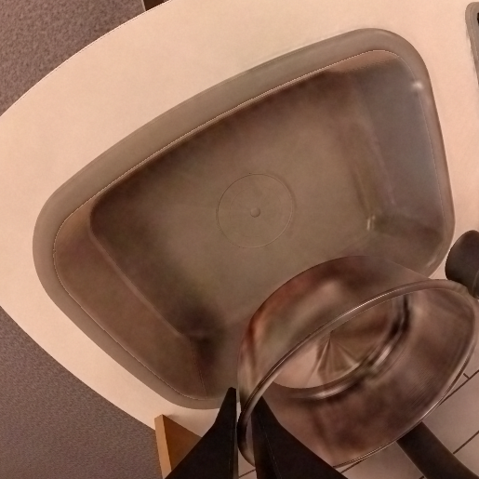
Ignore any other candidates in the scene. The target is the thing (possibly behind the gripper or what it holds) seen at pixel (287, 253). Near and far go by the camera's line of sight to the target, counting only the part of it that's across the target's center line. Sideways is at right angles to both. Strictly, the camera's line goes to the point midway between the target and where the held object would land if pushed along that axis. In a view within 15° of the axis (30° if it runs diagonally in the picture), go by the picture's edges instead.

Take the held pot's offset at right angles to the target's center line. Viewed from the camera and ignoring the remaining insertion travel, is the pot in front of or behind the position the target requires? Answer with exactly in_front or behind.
behind
